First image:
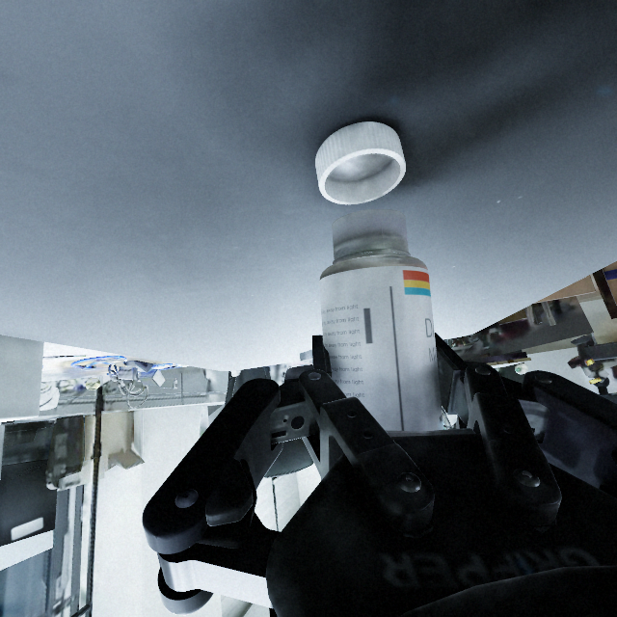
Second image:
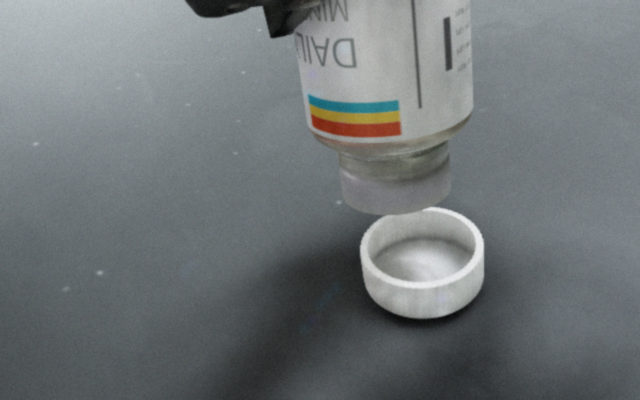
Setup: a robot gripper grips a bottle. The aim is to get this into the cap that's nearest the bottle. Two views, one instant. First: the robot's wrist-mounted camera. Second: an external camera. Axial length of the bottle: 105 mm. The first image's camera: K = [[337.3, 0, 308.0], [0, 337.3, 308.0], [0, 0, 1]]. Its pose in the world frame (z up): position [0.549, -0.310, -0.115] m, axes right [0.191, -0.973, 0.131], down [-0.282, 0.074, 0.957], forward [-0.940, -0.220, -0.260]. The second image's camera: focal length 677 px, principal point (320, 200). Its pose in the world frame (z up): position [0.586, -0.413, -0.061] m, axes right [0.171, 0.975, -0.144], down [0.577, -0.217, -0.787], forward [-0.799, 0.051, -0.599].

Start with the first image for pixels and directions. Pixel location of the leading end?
(367, 223)

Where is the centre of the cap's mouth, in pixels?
(361, 180)

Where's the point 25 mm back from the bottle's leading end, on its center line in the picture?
(372, 274)

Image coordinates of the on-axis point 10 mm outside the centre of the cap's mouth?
(365, 199)

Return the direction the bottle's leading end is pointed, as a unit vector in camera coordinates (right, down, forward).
[-0.06, -0.99, 0.10]

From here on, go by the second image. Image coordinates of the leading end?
(396, 188)

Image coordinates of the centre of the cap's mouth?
(420, 244)

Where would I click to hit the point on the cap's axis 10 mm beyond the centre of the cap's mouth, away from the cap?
(419, 220)

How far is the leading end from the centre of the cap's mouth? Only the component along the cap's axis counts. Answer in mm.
16 mm

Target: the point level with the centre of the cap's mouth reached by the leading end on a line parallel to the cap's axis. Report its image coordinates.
(399, 226)

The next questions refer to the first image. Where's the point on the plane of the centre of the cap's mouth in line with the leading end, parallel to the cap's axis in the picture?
(362, 194)

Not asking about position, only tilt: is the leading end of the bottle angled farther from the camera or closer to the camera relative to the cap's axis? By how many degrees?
8° closer

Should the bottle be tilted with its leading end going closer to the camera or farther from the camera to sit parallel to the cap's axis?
Farther

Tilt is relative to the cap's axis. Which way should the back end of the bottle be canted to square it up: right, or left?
It should be canted right.

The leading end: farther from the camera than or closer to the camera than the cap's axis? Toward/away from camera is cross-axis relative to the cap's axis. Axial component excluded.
Farther

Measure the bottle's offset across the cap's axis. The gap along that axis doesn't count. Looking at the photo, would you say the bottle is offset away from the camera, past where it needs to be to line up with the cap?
Yes
